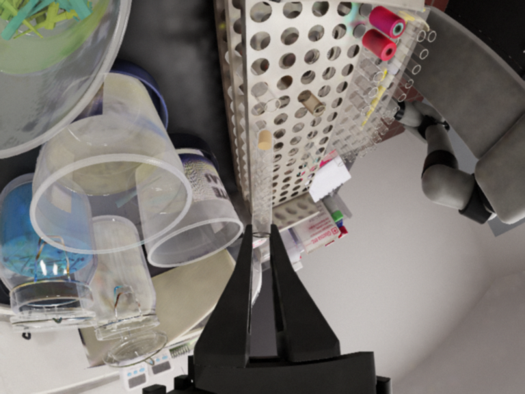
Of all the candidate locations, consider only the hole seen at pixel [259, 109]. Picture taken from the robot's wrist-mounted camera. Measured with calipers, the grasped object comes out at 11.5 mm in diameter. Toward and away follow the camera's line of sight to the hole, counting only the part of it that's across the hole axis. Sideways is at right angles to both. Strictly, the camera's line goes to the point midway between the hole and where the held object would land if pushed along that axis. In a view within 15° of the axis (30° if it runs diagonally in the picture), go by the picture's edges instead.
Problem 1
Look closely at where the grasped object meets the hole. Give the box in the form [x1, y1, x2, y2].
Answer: [210, 70, 330, 190]
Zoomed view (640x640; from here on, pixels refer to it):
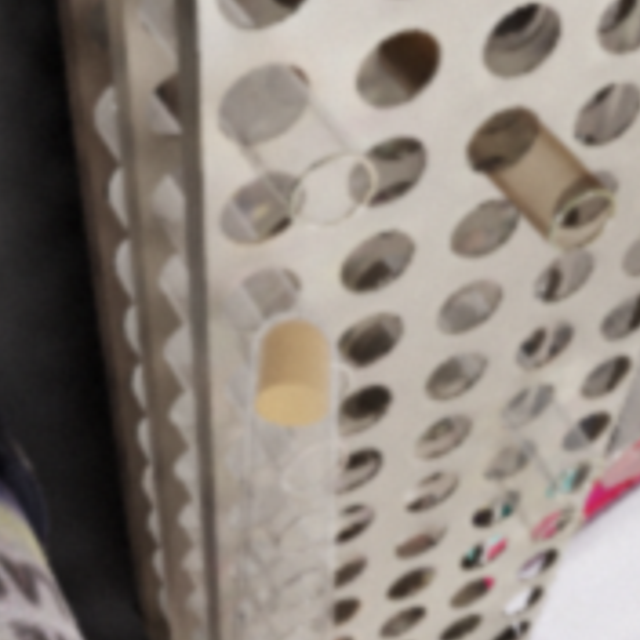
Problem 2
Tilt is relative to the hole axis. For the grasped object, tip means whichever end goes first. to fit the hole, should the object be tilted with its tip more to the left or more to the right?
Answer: left
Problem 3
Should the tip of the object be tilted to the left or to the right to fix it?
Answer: The tip should be tilted to the left.
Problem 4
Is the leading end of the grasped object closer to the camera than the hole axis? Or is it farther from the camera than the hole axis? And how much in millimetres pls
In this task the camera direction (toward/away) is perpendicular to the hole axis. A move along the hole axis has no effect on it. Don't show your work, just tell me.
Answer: farther, 5 mm
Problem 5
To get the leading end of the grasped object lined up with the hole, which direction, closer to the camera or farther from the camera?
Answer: closer
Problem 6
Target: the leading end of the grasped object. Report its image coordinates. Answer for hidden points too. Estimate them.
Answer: (295, 319)
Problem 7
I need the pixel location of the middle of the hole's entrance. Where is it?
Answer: (262, 209)
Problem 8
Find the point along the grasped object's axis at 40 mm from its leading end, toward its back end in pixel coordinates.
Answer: (284, 588)
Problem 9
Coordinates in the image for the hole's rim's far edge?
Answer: (279, 234)
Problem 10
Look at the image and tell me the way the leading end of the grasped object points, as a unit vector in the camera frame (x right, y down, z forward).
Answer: [0.04, -0.92, 0.38]
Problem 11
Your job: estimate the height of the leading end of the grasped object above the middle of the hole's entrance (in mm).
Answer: 15 mm
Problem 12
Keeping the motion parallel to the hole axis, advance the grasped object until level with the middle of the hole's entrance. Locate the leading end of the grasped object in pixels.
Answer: (246, 247)
